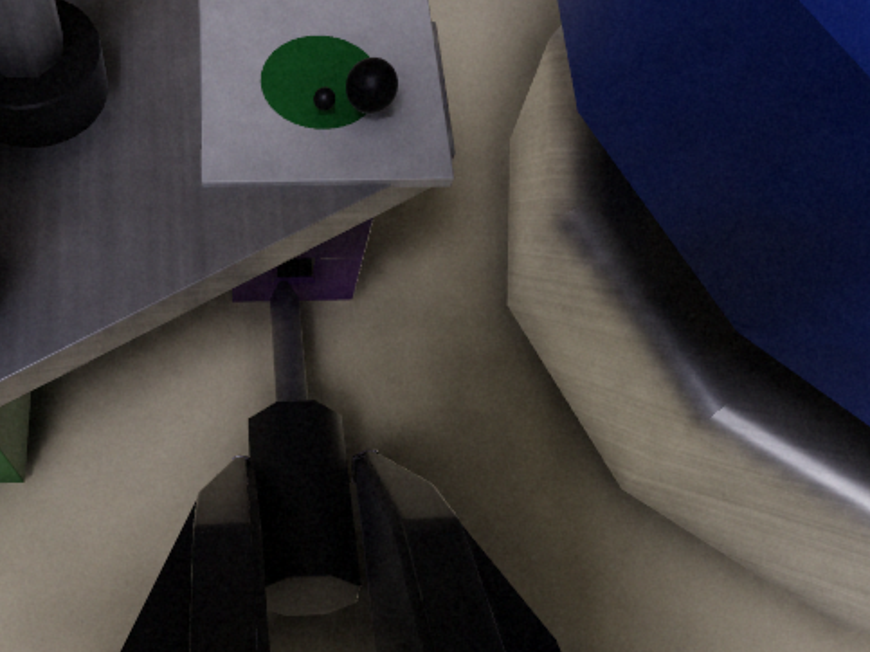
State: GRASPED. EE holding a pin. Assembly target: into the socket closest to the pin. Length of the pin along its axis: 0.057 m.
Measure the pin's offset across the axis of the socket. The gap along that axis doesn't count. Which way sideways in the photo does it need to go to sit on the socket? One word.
right
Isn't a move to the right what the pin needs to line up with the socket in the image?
Yes
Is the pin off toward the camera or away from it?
away
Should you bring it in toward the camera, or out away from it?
In toward the camera
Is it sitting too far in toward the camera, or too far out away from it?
Too far out away from it
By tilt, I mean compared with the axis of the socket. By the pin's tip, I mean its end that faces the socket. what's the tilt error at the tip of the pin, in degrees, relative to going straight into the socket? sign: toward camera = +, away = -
-11°
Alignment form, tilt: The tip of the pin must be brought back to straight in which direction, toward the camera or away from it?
The tip must be brought back 11° toward the camera.
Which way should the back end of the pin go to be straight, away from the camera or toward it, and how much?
Away from the camera, 11 degrees.
